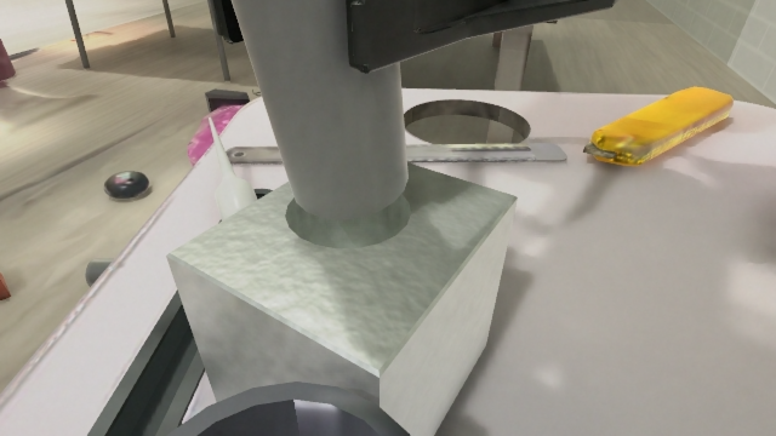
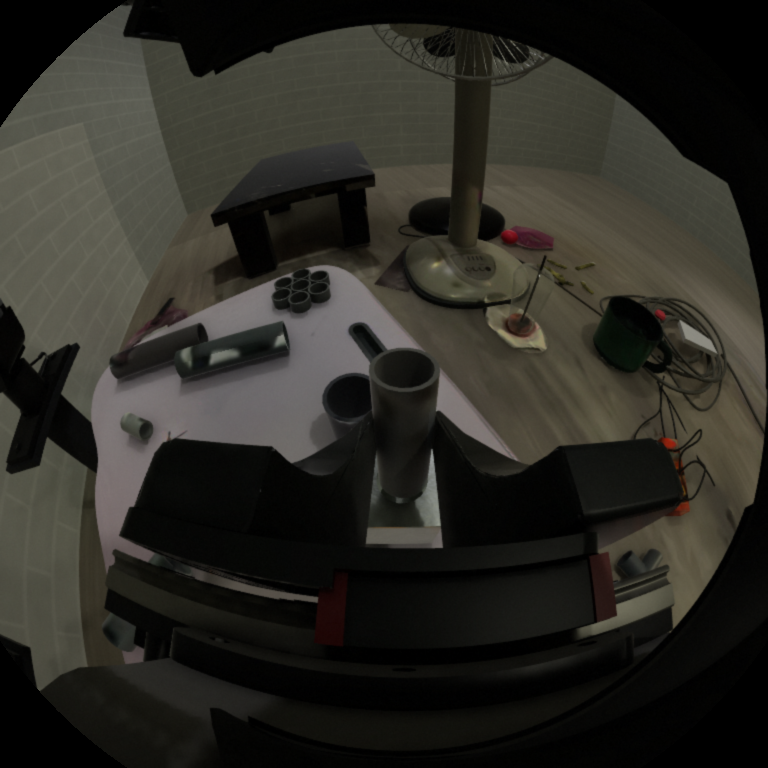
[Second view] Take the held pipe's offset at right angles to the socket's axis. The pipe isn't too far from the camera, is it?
No, it isn't.
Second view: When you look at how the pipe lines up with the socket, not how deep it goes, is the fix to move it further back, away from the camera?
Yes
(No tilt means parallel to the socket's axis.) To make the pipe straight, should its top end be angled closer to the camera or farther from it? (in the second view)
It should be angled closer to the camera.
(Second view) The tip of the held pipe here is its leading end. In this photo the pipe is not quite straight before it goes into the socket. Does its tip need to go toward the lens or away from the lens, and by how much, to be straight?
Away from the lens, 11°
